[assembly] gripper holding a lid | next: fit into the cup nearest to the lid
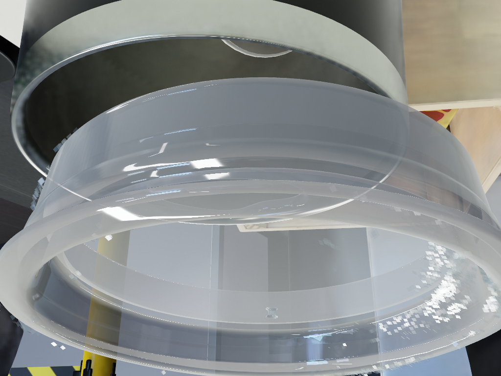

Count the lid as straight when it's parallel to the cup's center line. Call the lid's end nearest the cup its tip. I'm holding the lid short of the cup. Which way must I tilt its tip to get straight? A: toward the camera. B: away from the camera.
A
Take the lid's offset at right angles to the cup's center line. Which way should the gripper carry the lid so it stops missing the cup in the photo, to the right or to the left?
It should carry it to the left.
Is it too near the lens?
Yes
